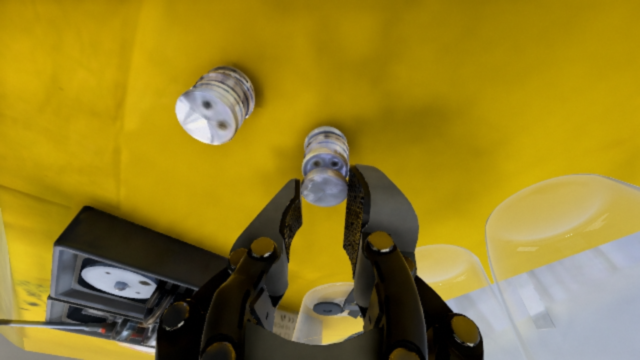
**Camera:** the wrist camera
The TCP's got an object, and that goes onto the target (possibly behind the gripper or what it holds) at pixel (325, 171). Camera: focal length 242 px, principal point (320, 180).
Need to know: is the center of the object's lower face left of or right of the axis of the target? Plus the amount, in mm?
left, 0.1 mm
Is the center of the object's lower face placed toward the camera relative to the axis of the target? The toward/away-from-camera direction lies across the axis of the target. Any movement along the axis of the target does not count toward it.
no
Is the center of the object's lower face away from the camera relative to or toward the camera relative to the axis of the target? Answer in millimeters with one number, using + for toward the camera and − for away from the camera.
-5.8
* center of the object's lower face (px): (325, 183)
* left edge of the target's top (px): (301, 171)
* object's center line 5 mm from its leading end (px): (324, 189)
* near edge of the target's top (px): (326, 151)
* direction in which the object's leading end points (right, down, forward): [0.05, -0.69, 0.72]
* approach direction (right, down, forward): [0.03, -0.67, 0.74]
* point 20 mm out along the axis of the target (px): (325, 198)
